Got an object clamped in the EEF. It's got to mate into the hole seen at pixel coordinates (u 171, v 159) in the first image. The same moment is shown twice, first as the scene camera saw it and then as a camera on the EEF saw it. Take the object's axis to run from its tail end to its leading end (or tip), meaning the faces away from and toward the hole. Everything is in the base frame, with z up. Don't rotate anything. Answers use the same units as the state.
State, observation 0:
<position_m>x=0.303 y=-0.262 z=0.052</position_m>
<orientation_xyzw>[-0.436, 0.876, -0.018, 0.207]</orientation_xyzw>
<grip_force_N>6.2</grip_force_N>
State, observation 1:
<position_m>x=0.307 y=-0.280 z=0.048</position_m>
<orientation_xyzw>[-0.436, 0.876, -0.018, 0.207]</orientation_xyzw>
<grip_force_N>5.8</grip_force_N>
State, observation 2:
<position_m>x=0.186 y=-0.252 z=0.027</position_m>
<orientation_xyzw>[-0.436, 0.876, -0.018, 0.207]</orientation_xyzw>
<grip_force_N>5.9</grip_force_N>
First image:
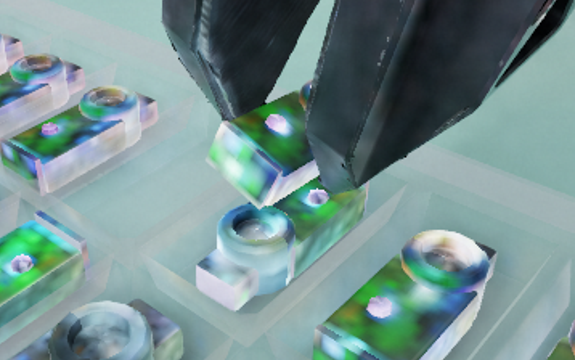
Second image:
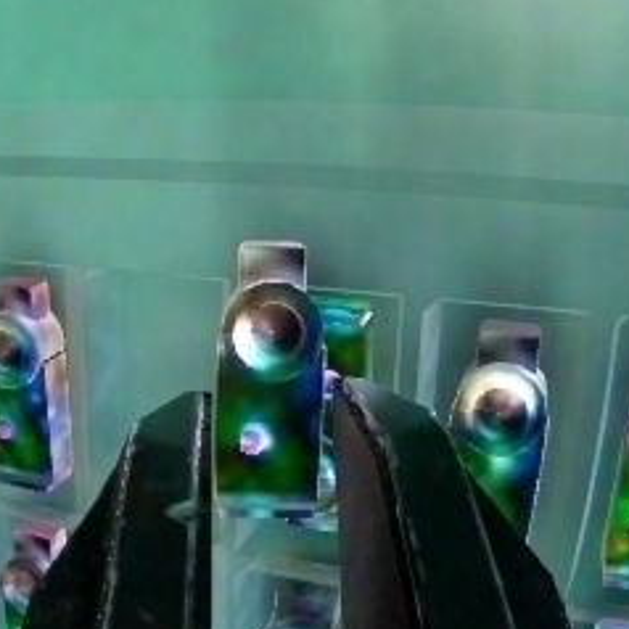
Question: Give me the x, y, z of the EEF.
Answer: x=0.186 y=-0.252 z=0.027
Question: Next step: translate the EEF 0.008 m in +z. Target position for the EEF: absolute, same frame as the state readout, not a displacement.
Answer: x=0.186 y=-0.252 z=0.035
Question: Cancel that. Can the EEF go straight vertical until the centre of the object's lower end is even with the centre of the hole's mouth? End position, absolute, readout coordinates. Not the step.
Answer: x=0.186 y=-0.252 z=0.022
